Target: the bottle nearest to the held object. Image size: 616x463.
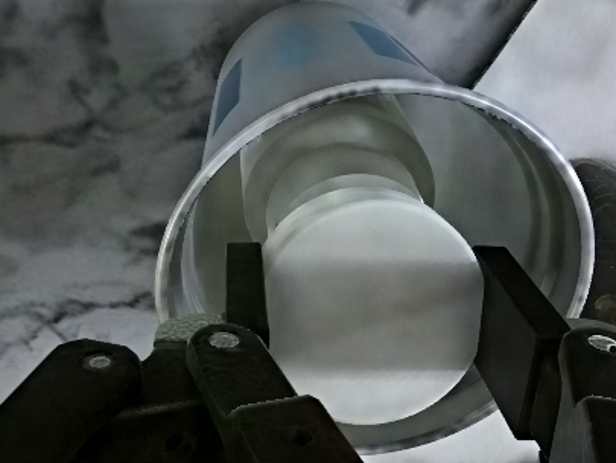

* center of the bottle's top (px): [352, 247]
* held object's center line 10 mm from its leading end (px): [369, 311]
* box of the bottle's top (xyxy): [269, 174, 434, 314]
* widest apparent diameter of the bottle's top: 165 px
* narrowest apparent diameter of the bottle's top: 138 px
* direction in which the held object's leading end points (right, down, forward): [-0.05, -0.21, 0.98]
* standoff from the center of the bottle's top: 30.0 mm
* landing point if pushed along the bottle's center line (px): [339, 224]
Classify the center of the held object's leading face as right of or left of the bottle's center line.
left
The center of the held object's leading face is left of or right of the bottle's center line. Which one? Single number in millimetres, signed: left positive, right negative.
1.3
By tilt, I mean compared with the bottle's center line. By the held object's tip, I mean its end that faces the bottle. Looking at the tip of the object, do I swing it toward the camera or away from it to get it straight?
Toward
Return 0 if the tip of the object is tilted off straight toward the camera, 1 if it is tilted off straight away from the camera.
1
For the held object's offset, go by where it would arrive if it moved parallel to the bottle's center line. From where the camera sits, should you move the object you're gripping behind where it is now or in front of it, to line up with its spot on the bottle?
Behind
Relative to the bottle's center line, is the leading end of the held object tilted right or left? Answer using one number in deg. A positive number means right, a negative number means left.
-6
